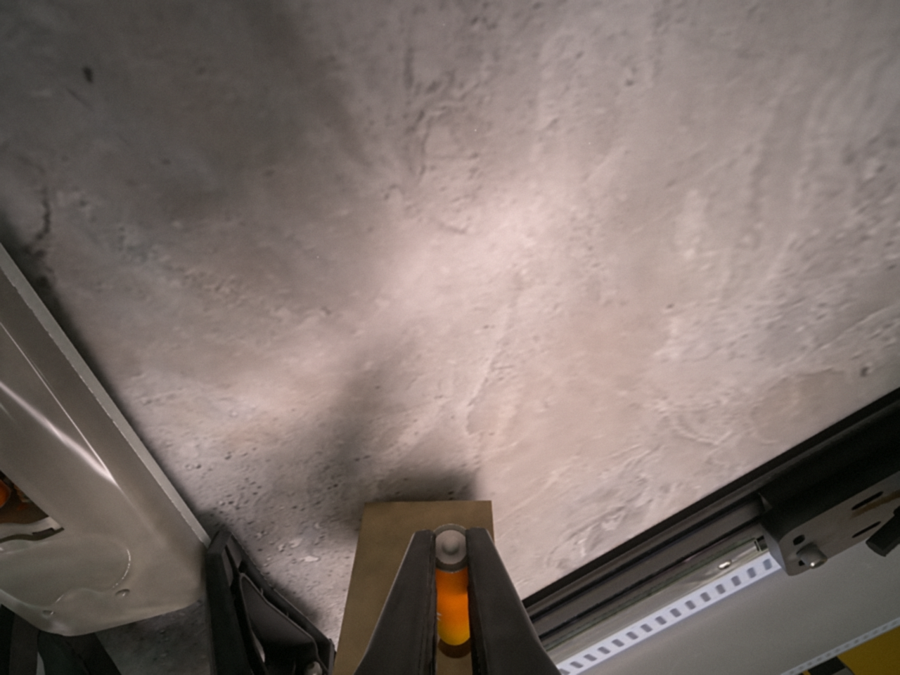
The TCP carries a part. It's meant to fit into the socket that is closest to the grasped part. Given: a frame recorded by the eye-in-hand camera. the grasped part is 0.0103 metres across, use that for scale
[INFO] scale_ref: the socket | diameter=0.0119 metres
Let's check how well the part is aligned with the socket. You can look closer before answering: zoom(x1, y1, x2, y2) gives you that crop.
zoom(390, 530, 530, 670)
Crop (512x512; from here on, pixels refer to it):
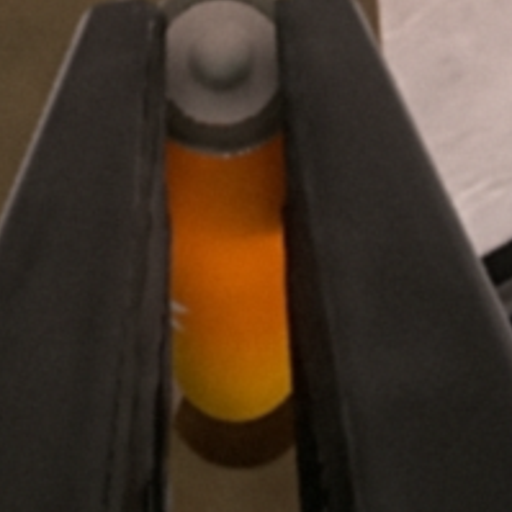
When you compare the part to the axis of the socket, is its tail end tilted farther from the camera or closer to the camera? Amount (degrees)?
Closer, 3°
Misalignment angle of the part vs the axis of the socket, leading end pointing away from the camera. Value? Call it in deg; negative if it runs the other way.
3
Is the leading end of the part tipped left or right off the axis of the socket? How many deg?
Left, 1°
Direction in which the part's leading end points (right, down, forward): [0.03, 0.78, 0.62]
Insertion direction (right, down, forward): [0.04, 0.81, 0.58]
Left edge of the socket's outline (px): (161, 385)
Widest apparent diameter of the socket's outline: 179 px
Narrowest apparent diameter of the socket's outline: 158 px
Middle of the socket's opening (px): (240, 376)
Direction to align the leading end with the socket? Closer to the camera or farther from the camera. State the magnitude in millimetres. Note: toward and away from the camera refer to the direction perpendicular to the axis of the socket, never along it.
Closer, 1 mm
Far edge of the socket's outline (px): (232, 290)
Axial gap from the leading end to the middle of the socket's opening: 4 mm
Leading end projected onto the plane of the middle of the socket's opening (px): (238, 368)
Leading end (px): (236, 343)
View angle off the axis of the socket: 21°
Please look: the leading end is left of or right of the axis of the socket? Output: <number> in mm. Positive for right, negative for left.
0
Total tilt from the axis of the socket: 3°
